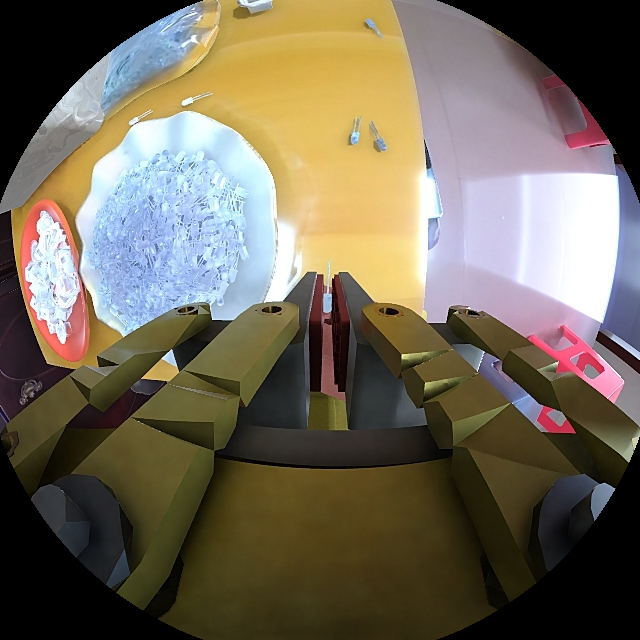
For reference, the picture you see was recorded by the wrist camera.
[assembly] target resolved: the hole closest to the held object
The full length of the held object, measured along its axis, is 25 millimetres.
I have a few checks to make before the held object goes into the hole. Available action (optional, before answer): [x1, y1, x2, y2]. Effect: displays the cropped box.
[260, 230, 400, 370]
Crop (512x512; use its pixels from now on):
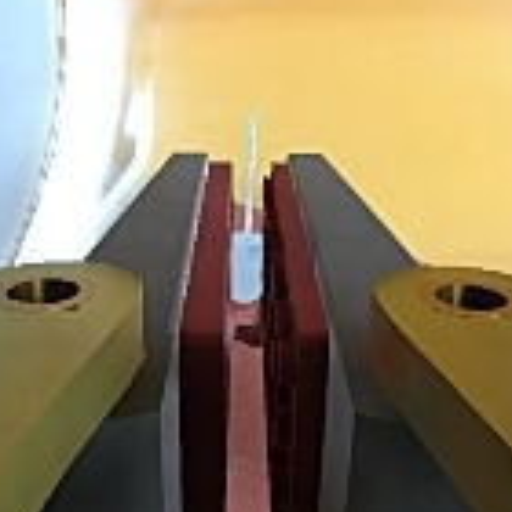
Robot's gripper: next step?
Tilt the held object's back end 2° right and 24° towards the camera, pivoting on its leading end. Move the held object 1.9 mm right and 6.4 mm away from the camera. Then push it straight in.
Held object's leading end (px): (244, 301)
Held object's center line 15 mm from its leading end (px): (249, 188)
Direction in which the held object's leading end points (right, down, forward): [-0.03, 0.92, 0.39]
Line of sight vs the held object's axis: 69°
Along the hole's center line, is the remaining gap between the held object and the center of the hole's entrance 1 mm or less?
No
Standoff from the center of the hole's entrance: 11.2 mm
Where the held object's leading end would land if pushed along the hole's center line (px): (239, 358)
